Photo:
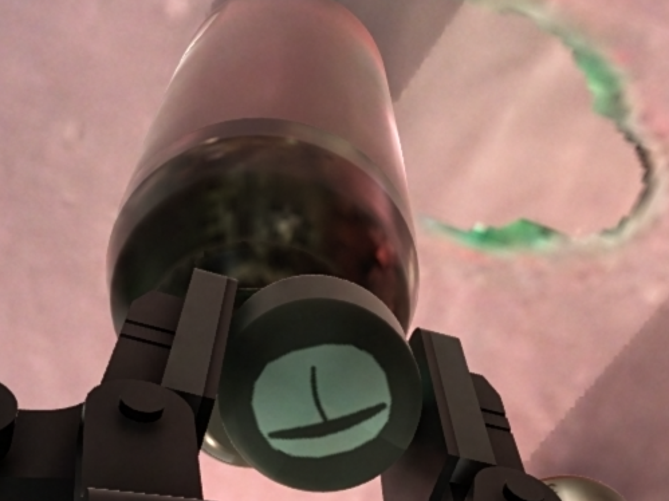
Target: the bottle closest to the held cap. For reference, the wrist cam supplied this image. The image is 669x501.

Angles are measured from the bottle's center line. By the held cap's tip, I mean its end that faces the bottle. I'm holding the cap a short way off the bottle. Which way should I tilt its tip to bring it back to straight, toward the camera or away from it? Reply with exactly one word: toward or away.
toward
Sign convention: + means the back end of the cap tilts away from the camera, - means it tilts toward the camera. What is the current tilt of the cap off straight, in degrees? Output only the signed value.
-11
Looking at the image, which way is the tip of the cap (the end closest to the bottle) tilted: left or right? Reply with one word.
left
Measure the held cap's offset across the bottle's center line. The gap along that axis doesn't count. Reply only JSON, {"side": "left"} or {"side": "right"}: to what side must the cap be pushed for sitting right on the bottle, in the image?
{"side": "left"}
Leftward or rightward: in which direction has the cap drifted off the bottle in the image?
Rightward
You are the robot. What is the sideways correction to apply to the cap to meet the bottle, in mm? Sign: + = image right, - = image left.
-9.4 mm
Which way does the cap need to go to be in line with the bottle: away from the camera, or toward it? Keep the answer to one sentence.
It needs to go away from the camera.
